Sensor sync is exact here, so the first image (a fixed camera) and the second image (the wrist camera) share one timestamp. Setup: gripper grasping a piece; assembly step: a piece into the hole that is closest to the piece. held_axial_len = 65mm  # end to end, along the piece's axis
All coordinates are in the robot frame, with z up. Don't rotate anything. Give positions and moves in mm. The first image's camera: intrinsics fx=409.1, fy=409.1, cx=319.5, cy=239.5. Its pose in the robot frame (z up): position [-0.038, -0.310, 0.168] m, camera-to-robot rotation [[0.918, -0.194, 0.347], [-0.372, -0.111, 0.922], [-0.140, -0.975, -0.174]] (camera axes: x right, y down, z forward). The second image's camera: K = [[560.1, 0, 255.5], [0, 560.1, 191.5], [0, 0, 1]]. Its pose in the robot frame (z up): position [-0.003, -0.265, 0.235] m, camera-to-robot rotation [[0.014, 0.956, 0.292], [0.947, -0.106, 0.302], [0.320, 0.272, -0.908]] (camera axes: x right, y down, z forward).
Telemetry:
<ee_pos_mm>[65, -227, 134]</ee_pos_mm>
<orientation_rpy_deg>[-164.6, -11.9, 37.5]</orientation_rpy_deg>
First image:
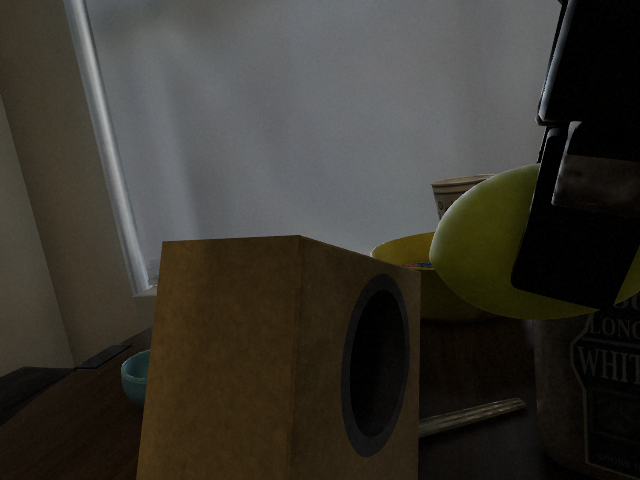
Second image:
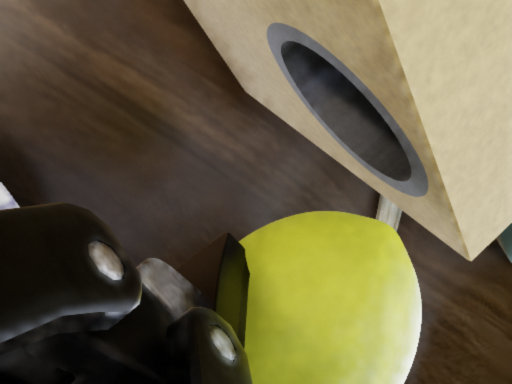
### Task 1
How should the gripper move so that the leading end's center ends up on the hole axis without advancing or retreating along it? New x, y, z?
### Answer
[54, -236, 102]
